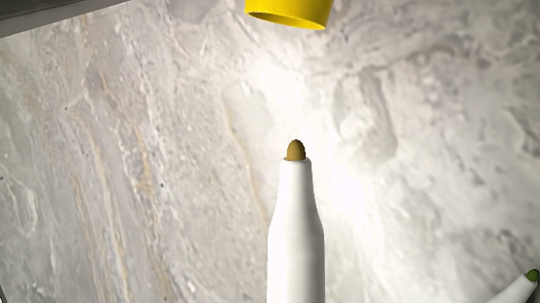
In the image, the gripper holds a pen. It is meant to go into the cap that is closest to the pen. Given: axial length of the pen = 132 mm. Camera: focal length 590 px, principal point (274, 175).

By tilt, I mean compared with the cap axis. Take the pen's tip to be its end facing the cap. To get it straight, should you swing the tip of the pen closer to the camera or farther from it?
farther
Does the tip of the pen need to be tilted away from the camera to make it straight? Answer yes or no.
yes
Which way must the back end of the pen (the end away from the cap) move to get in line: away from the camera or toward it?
Toward it
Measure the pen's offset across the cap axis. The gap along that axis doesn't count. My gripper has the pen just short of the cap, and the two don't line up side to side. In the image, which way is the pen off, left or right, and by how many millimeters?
Right, 4 mm
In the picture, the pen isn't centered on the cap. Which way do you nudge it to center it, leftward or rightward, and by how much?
Leftward, 4 mm
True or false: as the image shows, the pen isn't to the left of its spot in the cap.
True
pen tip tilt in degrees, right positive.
-11
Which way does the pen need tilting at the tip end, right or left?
Right
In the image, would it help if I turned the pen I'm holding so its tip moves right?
Yes
